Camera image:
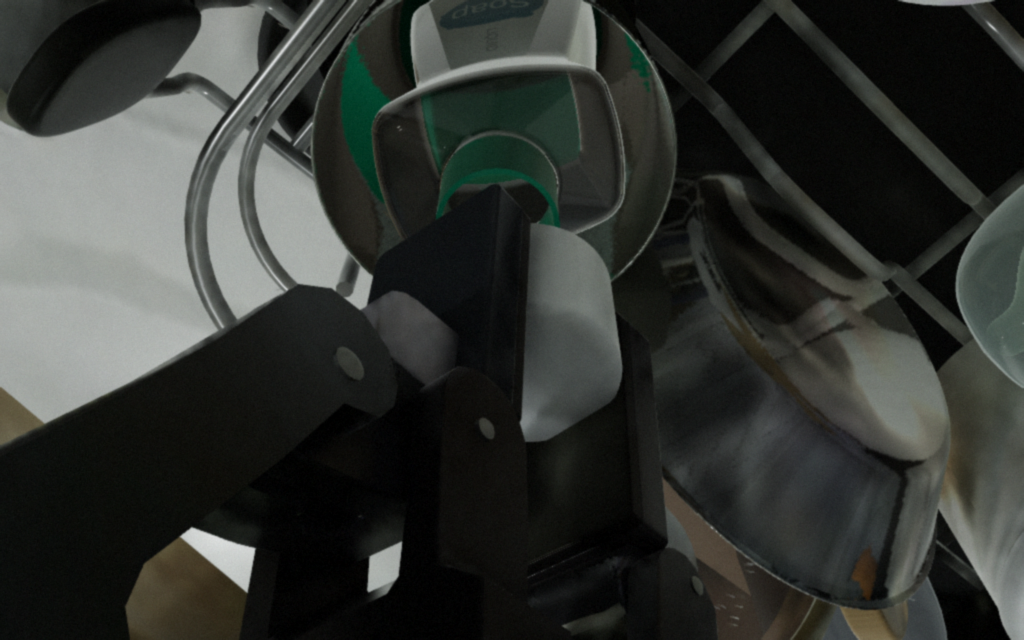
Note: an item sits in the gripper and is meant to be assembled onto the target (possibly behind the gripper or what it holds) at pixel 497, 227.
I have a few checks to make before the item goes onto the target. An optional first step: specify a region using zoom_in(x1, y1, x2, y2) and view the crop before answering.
zoom_in(340, 20, 740, 420)
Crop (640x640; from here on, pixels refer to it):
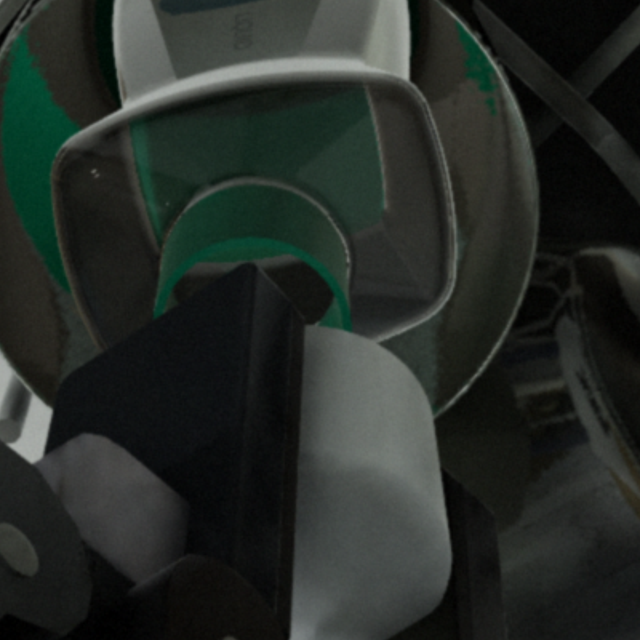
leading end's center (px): (299,437)
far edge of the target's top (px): (253,421)
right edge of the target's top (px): (352,331)
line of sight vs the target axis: 24 degrees
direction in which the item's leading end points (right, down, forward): [-0.02, -0.61, 0.79]
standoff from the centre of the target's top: 27.5 mm
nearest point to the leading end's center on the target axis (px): (249,461)
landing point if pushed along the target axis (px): (295,310)

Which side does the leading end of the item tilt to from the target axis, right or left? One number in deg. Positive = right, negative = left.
-1

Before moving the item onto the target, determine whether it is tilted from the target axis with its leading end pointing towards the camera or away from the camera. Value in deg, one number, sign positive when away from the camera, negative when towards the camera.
-8

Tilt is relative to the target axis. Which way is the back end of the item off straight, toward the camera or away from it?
Away from the camera, by 8°.

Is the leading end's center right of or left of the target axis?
right

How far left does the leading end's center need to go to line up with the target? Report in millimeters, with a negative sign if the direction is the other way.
+4.4

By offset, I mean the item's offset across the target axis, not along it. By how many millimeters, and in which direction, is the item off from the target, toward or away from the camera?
2.3 mm toward the camera
